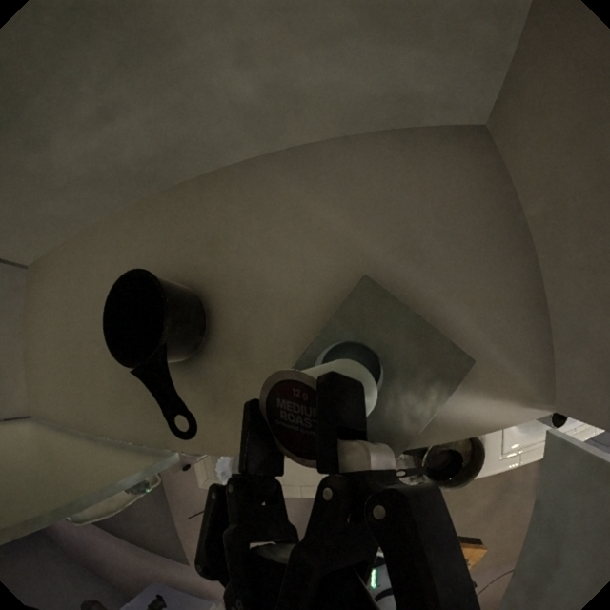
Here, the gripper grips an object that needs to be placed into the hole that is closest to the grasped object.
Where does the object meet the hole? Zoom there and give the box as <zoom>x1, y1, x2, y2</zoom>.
<zoom>260, 330, 410, 480</zoom>
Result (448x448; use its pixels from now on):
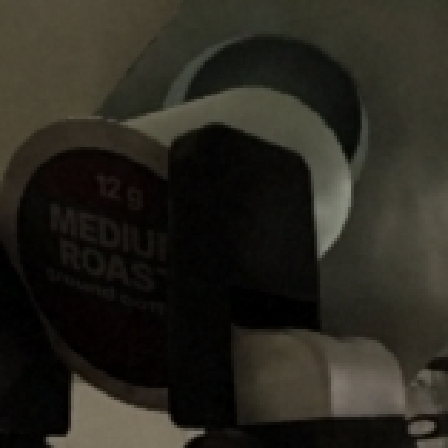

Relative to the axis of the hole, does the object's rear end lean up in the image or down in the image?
down

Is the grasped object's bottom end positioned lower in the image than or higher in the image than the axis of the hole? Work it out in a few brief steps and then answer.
Leading end at (265, 175), hole at (262, 136)
Gap along the axis ≈ 8.8 mm
Pushed straight in, it lands at (268, 168)
Its miss has a component of 31.6 px down in the image
Scale that way ≈ 4.94 px/mm
Offset = 31.6 / 4.94 = 6.4 mm
Answer: lower

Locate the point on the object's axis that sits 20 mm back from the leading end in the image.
(207, 214)

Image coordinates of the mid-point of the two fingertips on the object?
(111, 177)

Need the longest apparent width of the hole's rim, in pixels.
210

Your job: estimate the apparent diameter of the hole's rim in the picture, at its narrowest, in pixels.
201

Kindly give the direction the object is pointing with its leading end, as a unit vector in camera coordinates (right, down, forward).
[0.61, -0.10, 0.79]

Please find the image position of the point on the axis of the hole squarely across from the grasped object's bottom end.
(258, 142)
